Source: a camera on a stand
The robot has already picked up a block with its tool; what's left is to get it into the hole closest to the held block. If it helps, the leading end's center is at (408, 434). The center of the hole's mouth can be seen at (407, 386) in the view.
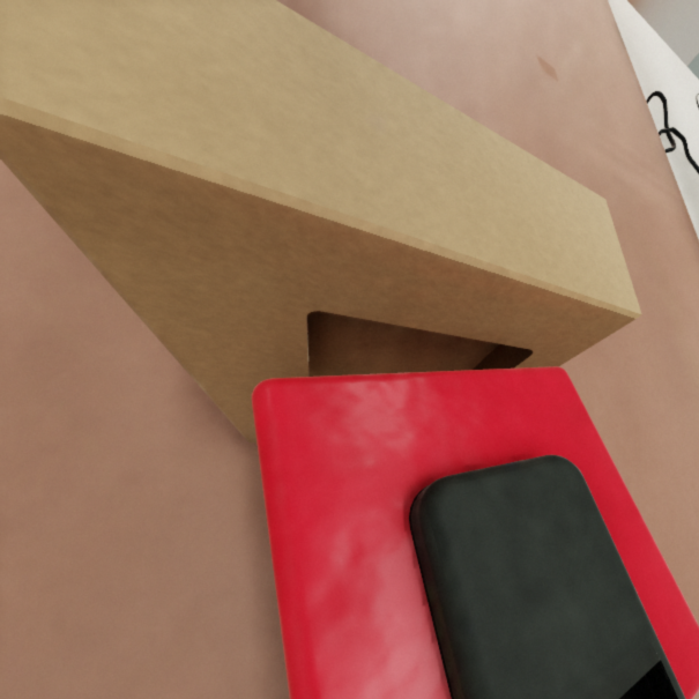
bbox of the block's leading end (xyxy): [246, 361, 565, 487]
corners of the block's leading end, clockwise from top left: (246, 370), (565, 361), (457, 453), (294, 487)
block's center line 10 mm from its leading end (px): (421, 477)
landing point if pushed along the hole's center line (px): (401, 356)
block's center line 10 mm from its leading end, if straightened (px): (412, 480)
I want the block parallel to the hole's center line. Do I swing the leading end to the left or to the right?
right
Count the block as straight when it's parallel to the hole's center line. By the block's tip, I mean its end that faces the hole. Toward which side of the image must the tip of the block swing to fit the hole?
Right
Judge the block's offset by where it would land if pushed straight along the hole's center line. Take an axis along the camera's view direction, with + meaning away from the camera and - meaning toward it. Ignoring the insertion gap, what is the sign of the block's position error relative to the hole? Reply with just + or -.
-
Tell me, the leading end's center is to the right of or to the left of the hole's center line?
left
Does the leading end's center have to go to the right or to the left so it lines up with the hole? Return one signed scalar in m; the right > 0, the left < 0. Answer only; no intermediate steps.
0.0009
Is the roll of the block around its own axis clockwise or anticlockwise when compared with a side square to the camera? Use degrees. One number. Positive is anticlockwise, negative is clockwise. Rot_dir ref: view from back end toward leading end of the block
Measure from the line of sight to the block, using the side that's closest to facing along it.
-21
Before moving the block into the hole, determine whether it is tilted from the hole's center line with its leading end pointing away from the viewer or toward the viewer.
away
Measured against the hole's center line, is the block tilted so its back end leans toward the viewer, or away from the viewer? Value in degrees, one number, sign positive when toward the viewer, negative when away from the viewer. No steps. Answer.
6
